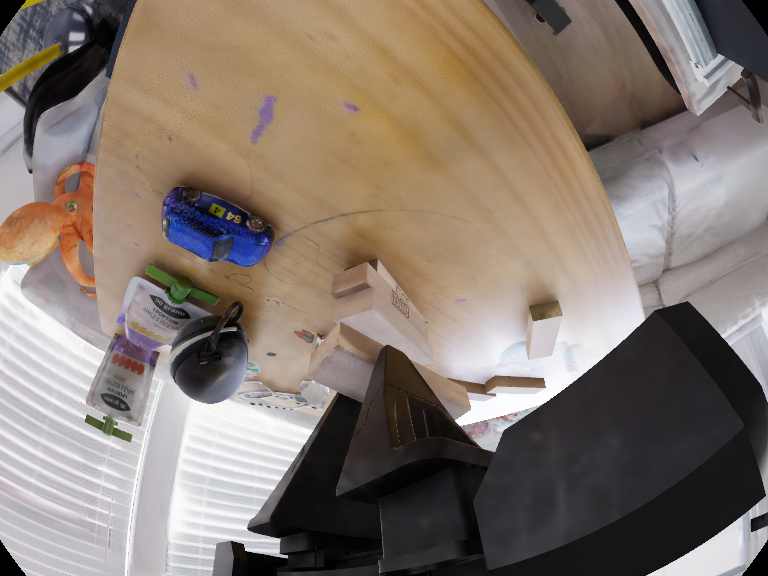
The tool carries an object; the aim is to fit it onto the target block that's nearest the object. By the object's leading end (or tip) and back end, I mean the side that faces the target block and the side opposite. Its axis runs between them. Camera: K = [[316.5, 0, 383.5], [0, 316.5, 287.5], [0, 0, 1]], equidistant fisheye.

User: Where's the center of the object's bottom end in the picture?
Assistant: [394, 373]
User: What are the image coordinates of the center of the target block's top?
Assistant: [389, 345]
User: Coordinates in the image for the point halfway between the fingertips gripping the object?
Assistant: [373, 365]
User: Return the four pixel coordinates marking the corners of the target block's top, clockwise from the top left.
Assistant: [331, 321], [372, 308], [434, 363], [400, 370]
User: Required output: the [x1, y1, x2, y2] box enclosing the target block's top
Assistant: [331, 308, 434, 370]
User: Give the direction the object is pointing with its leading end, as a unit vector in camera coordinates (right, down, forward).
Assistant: [-0.04, -0.54, 0.84]
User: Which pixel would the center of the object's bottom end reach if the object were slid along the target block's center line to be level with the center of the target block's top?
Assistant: [395, 318]
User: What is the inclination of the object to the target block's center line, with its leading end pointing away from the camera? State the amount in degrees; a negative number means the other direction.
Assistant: 20
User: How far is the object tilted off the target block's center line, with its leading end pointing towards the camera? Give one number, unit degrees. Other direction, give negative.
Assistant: -20
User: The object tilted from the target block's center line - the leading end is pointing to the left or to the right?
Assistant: left
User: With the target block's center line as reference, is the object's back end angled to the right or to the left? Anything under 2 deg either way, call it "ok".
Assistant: right
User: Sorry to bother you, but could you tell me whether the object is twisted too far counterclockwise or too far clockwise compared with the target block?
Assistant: Counterclockwise
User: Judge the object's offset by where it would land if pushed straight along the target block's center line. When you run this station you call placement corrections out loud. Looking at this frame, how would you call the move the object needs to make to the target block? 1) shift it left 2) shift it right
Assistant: 1
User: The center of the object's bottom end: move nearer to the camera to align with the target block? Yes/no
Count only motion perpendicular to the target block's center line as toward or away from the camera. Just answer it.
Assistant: no
